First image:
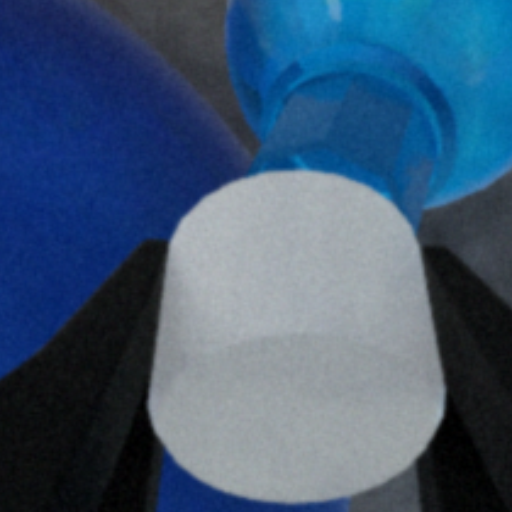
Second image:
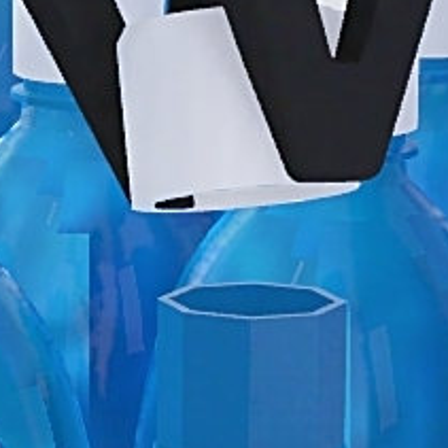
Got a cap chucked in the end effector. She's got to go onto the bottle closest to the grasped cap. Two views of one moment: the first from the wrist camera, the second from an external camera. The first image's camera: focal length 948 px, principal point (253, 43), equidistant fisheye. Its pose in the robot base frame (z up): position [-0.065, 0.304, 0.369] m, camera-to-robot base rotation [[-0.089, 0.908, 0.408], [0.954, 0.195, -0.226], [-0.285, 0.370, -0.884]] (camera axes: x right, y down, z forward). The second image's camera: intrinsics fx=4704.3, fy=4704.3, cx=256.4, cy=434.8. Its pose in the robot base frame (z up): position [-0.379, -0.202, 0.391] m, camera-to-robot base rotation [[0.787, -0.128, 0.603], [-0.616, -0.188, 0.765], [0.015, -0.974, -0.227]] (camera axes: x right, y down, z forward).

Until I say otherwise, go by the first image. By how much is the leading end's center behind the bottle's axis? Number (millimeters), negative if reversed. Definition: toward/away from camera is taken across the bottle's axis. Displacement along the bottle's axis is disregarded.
-1.6
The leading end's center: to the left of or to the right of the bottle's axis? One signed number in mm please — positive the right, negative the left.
-0.8
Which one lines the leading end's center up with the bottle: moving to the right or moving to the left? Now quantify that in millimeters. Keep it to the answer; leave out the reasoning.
Right, 0.8 mm
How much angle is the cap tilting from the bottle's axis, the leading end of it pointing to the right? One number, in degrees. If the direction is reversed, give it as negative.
-17
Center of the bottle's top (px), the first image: (321, 222)
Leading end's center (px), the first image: (293, 272)
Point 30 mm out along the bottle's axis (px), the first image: (258, 366)
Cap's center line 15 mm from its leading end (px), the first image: (295, 363)
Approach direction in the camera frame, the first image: [0.29, -0.37, 0.88]
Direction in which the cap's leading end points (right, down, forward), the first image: [0.02, -0.48, 0.88]
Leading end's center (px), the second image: (245, 197)
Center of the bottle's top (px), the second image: (252, 299)
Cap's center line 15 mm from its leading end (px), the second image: (235, 86)
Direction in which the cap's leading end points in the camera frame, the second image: [0.10, 0.99, -0.04]
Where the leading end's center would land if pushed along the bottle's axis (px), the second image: (244, 301)
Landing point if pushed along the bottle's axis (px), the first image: (320, 210)
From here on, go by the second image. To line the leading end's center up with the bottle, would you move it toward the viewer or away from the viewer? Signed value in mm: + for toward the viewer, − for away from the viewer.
-1.4
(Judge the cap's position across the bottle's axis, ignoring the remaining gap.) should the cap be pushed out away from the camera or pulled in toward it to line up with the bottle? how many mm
pushed out away from the camera, 1.4 mm
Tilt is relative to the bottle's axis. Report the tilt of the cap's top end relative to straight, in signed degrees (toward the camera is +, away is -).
-16°
